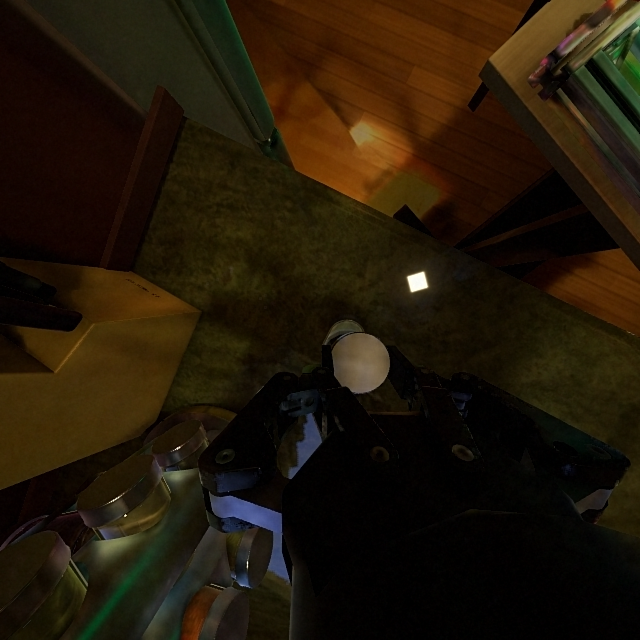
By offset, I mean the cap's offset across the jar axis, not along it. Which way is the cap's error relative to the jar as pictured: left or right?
Right

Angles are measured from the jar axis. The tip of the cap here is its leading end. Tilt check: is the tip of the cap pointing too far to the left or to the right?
left

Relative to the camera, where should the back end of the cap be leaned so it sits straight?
Away from the camera

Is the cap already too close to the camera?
No

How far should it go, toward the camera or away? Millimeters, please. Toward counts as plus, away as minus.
+1.7 mm
